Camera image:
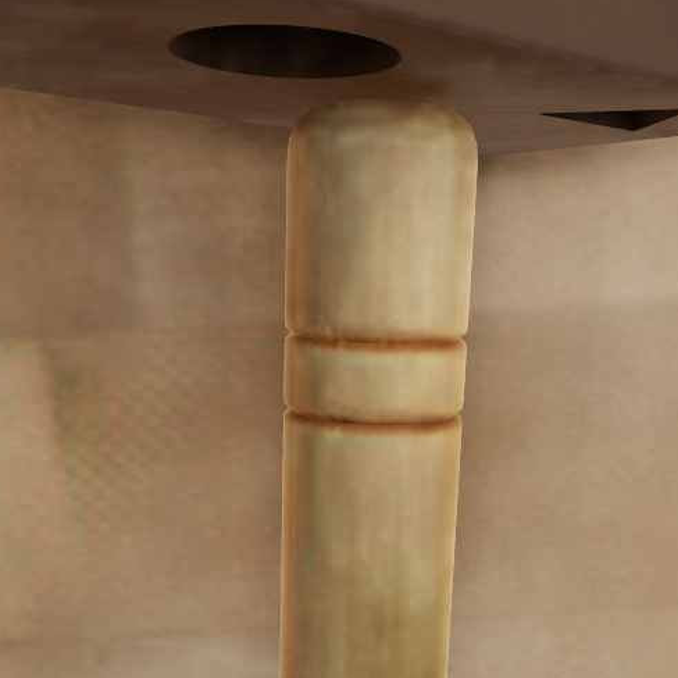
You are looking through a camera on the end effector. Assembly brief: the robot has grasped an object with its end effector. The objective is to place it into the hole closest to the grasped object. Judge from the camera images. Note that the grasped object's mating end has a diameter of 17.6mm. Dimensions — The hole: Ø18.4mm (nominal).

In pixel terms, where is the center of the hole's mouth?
[285, 54]

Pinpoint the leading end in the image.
[383, 105]

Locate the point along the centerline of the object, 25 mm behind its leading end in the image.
[375, 382]

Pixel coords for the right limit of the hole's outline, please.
[402, 60]

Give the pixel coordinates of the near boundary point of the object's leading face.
[388, 92]

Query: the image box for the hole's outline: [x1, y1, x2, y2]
[167, 24, 401, 78]

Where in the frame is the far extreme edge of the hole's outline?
[289, 78]

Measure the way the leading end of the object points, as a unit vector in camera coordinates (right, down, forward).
[0.02, -0.97, -0.23]

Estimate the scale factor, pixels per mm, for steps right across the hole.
12.8

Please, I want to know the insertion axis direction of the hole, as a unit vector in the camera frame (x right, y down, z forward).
[0.04, -0.98, -0.20]

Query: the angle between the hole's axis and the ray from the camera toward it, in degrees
78

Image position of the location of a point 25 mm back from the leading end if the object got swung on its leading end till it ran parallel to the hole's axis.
[370, 383]

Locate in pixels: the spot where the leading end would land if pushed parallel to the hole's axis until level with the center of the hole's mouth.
[384, 84]

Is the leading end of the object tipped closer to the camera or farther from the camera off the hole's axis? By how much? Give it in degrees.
2° closer

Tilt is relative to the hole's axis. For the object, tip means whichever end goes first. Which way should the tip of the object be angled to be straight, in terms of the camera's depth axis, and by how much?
Away from the camera, 2°

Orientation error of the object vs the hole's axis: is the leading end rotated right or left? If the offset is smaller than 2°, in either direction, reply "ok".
ok

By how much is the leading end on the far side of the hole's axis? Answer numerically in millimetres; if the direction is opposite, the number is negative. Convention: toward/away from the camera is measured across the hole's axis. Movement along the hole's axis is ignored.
10

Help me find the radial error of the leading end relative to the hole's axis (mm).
13

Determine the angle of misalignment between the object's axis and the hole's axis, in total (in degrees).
2
